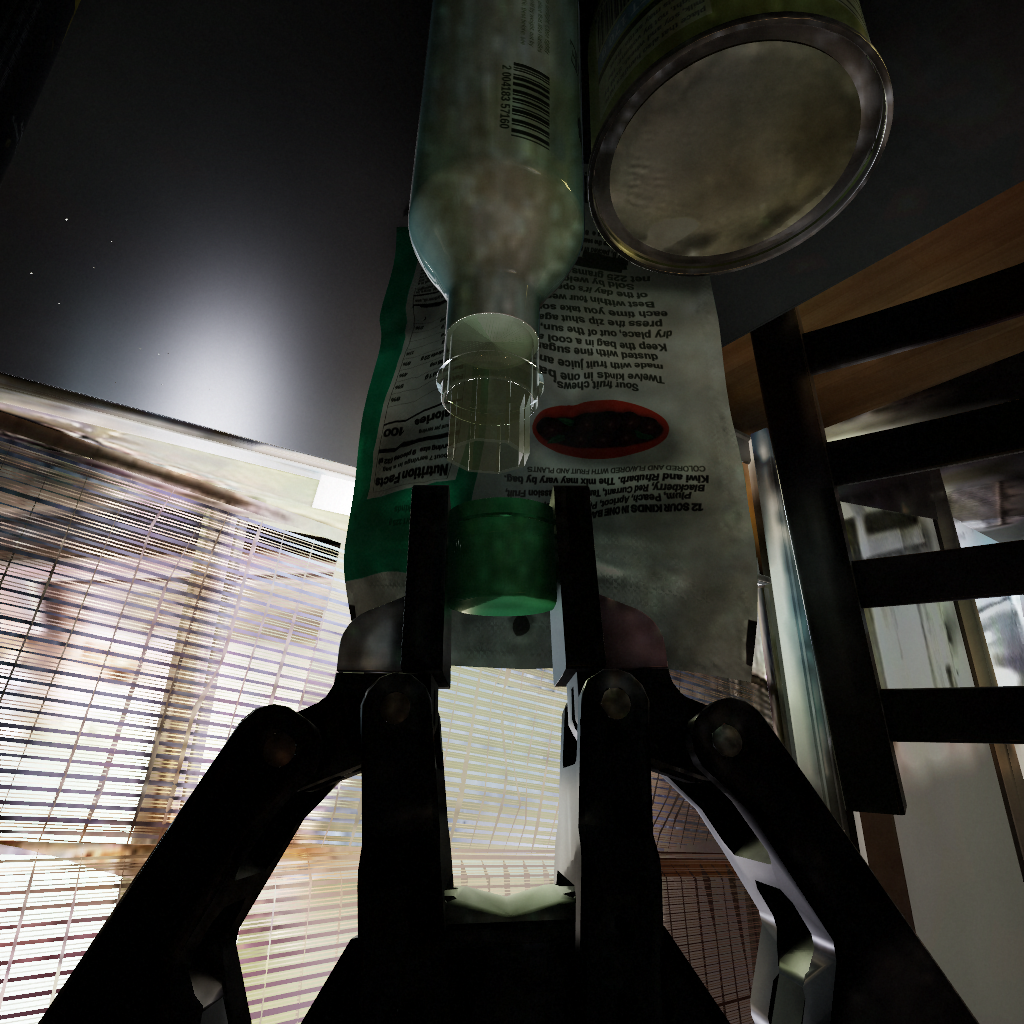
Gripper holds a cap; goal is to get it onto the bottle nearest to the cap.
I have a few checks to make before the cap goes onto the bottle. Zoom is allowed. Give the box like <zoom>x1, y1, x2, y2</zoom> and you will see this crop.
<zoom>350, 360, 690, 700</zoom>
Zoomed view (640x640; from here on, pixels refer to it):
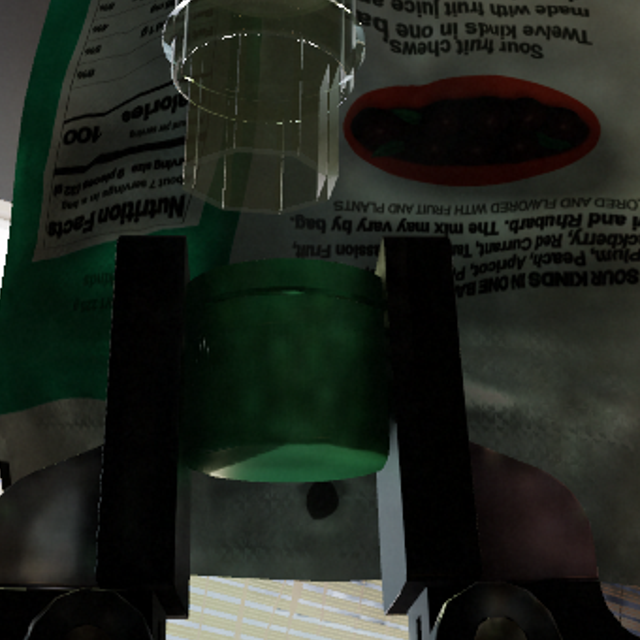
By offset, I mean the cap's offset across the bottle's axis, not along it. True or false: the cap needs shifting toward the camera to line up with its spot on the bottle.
False
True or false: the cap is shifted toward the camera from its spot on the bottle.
True
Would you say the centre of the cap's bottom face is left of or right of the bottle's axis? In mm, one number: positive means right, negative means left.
4.1
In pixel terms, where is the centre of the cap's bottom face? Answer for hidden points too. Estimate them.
(288, 296)
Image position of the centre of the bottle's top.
(258, 182)
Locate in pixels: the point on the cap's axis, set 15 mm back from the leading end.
(288, 422)
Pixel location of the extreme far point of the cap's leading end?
(285, 328)
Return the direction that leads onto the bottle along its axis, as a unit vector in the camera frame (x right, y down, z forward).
[0.02, -0.94, 0.34]
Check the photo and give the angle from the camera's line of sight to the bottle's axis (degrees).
65 deg
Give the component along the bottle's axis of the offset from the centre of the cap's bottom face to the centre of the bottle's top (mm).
16.8 mm
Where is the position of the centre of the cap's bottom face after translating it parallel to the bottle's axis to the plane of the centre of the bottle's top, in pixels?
(292, 165)
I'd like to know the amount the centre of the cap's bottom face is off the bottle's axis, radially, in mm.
6.6 mm
